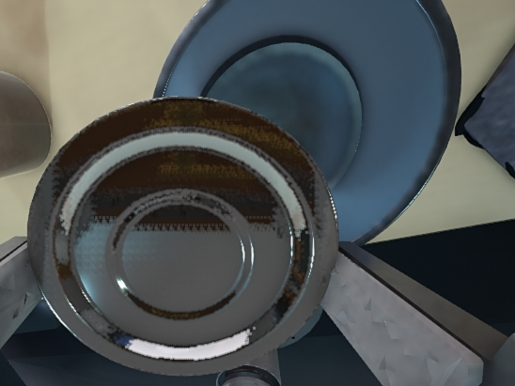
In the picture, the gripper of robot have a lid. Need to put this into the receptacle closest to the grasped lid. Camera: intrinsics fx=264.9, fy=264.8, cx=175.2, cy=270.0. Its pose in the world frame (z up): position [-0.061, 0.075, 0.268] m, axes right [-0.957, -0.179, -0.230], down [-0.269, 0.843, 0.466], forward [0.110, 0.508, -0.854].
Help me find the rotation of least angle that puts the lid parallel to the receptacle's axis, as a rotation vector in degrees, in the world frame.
[-1, 12, 0]
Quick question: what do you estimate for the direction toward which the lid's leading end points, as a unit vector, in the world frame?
[0.20, 0.02, -0.98]
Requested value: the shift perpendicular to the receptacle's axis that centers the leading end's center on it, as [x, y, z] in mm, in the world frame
[-16.9, -30.8, 0.0]
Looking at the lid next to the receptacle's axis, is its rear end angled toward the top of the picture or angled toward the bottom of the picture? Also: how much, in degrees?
1.0 degrees down
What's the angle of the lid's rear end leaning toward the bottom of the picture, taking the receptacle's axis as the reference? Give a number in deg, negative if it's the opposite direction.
1.0
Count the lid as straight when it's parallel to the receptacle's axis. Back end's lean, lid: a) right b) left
a
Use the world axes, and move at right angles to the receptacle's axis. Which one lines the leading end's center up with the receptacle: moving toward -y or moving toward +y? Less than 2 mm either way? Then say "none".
-y
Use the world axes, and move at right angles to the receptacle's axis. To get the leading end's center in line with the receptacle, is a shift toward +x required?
No
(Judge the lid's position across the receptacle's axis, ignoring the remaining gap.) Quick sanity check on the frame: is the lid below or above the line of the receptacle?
Below
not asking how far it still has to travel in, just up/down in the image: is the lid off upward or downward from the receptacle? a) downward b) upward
a
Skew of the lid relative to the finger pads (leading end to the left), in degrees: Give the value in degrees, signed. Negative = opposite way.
-0.3
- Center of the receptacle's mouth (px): (280, 148)
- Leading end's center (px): (180, 261)
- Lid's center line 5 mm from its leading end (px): (180, 270)
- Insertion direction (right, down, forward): [0.23, -0.47, 0.85]
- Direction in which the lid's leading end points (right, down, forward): [0.03, -0.49, 0.87]
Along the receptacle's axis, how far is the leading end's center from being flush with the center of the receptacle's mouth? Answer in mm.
Unclear from nearly end-on: about 9 to 20 mm. A side view would help.
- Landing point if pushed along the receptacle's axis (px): (190, 241)
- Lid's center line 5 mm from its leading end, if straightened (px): (176, 270)
